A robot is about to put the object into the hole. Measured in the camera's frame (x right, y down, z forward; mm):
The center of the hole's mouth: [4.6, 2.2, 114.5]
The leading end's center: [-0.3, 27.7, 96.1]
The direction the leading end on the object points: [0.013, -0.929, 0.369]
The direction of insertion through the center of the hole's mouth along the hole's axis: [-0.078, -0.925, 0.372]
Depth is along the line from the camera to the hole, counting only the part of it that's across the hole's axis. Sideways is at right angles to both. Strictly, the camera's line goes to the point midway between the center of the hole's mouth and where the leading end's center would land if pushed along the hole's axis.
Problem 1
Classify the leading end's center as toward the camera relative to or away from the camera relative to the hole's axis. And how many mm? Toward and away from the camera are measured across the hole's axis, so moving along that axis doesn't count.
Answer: toward, 8 mm

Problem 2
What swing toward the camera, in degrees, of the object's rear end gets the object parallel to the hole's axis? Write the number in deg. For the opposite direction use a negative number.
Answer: 0

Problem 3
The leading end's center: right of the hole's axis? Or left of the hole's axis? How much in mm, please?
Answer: left, 7 mm

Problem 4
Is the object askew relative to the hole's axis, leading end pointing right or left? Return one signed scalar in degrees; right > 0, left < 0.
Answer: 5
